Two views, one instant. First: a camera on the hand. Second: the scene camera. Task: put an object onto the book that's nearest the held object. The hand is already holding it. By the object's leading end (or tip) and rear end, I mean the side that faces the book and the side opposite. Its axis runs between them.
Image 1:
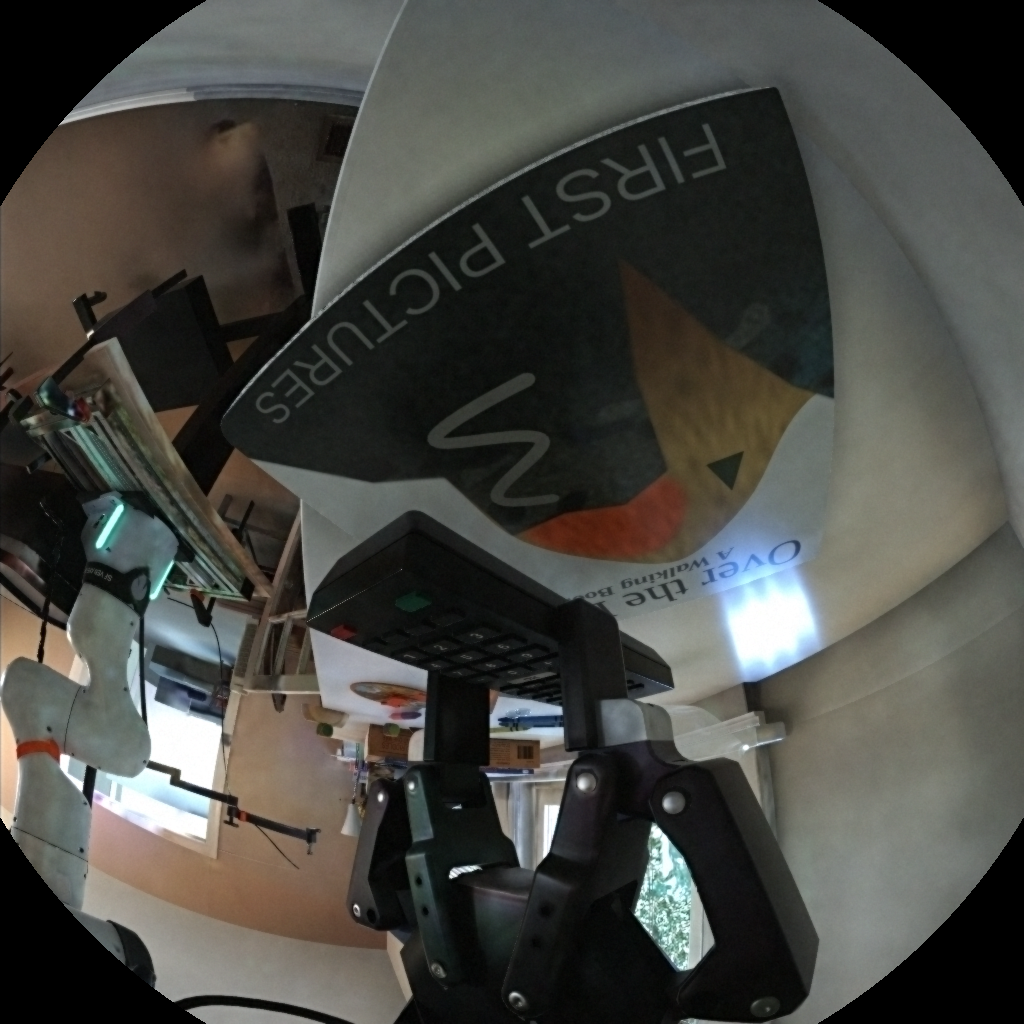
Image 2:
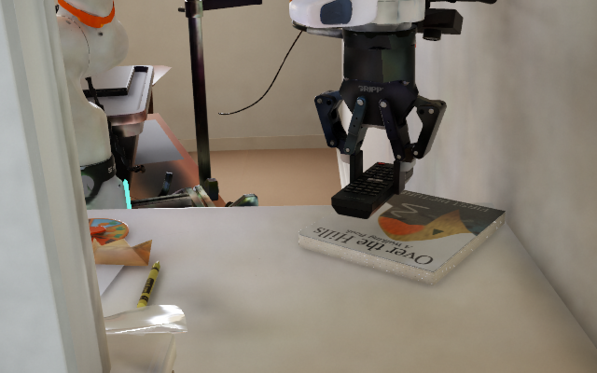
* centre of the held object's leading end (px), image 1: (531, 619)
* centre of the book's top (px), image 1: (596, 505)
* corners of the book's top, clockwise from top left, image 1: (211, 429), (778, 84), (819, 556), (519, 644)
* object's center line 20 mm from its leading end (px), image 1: (533, 678)
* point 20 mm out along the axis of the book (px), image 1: (605, 560)
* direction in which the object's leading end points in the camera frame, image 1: [-0.01, -0.78, 0.63]
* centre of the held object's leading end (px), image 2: (374, 197)
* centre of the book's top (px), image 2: (403, 221)
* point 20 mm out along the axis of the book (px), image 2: (404, 204)
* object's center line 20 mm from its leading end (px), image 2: (374, 180)
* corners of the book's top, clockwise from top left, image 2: (295, 232), (381, 184), (506, 210), (433, 271)
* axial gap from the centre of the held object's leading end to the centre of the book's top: 26.0 mm
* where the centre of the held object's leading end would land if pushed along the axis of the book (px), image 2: (374, 219)
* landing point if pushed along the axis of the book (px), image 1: (530, 552)
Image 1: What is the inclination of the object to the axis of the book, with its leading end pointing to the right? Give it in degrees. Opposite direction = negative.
-1
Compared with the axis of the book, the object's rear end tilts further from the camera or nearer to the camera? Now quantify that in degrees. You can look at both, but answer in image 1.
0 degrees
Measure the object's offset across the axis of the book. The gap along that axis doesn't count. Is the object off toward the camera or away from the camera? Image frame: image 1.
away from the camera
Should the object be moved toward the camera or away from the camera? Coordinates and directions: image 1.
toward the camera
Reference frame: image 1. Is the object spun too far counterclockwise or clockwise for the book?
Counterclockwise
